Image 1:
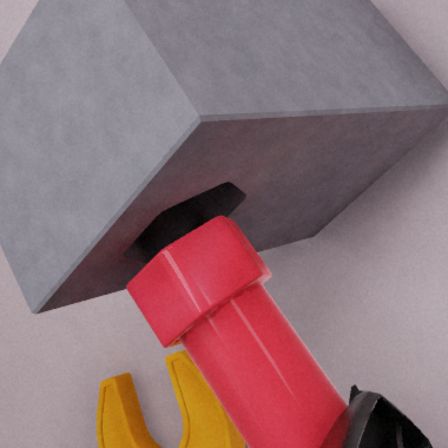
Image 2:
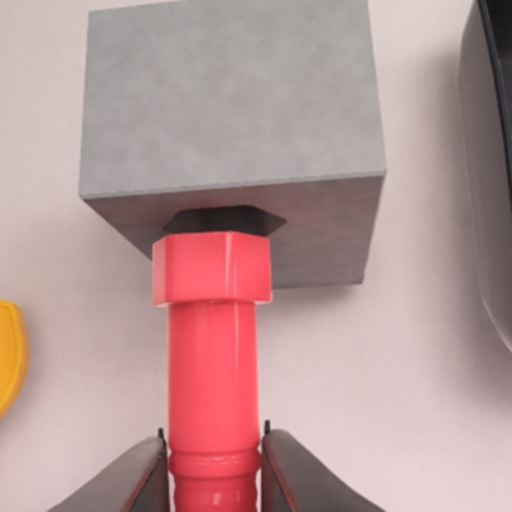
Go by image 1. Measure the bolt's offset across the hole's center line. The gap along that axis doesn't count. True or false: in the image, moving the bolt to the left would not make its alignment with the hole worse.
False

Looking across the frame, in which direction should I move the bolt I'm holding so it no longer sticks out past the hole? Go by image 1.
To the right.

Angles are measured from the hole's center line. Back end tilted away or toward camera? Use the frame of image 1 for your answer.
away

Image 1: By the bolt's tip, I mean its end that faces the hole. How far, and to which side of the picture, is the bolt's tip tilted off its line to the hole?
4° to the left
